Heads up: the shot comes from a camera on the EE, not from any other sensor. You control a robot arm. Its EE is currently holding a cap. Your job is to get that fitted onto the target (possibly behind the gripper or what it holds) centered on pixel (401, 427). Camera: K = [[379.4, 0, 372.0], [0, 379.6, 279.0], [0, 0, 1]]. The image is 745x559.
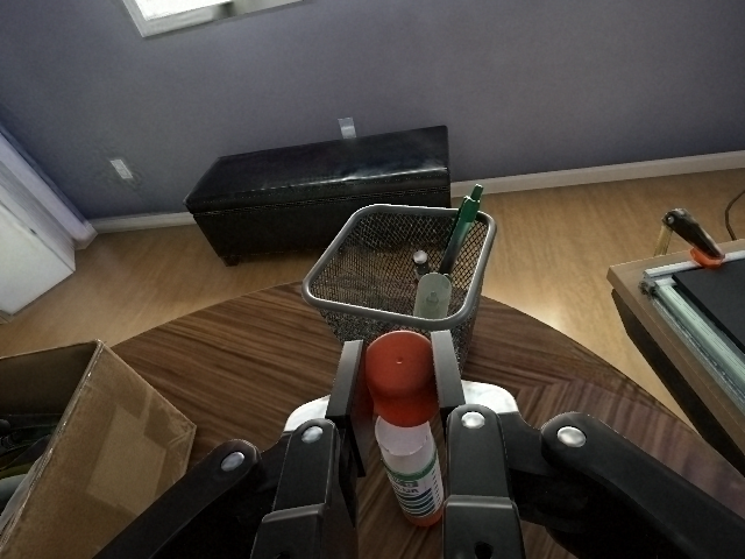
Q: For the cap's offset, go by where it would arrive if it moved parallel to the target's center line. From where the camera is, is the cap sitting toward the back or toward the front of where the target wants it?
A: front
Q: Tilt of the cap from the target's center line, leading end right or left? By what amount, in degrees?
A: 1 degree right
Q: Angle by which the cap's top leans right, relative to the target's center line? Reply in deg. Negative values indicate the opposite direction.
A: -1
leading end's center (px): [407, 392]
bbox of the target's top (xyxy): [374, 402, 429, 455]
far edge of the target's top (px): [396, 402]
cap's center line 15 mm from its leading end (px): [401, 370]
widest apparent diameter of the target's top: 55 px
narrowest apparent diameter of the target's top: 53 px
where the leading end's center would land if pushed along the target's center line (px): [415, 429]
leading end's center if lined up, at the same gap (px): [391, 391]
